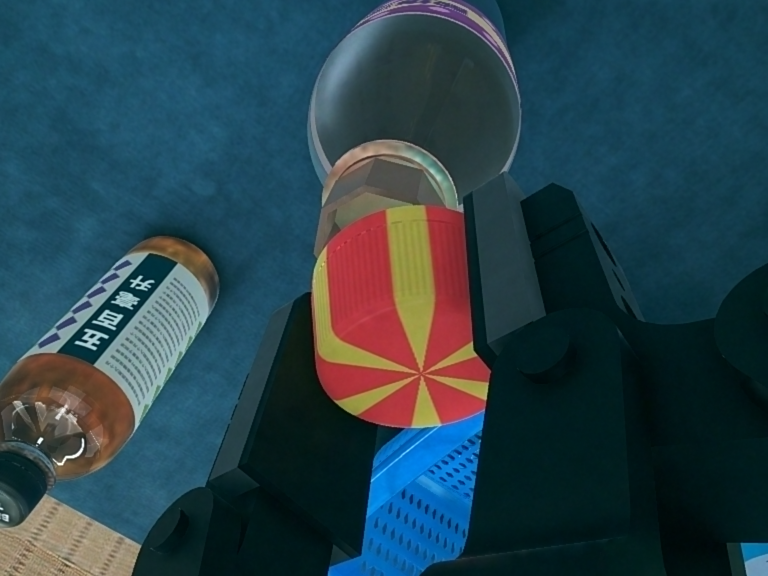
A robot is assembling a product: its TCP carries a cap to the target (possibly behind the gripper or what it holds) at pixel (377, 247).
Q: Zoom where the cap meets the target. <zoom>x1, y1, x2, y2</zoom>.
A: <zoom>290, 30, 690, 430</zoom>
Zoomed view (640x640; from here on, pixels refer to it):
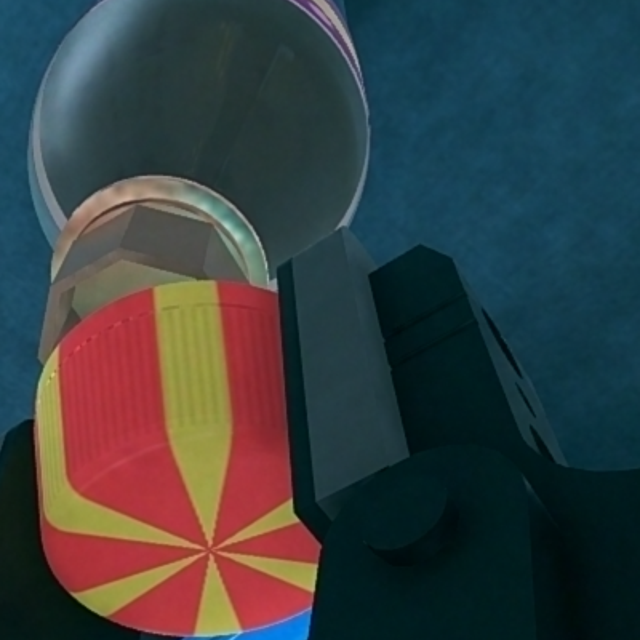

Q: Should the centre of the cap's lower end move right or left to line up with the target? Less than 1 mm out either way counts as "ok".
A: left

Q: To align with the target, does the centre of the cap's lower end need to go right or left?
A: left

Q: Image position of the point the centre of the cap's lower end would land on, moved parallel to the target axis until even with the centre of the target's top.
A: (214, 305)

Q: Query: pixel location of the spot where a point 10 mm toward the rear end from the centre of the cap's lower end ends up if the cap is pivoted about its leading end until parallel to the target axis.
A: (185, 463)

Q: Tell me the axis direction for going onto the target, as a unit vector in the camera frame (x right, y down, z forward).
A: [0.13, -0.52, 0.84]

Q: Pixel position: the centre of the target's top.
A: (139, 347)

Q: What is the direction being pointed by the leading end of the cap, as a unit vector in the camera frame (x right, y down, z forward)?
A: [-0.04, -0.70, 0.72]

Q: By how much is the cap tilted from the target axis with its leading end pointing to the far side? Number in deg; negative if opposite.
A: -11

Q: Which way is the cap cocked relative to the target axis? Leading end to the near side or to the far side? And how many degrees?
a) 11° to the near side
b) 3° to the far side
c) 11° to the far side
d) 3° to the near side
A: a

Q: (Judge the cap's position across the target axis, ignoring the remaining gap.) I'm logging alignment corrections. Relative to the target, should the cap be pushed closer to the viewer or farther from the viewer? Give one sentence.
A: It should be pushed farther from the viewer.

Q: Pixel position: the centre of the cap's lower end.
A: (195, 406)

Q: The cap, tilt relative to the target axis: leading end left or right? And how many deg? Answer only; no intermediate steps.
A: 12° left

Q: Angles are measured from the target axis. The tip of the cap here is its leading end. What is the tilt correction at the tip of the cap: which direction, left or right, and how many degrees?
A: Right, 12°
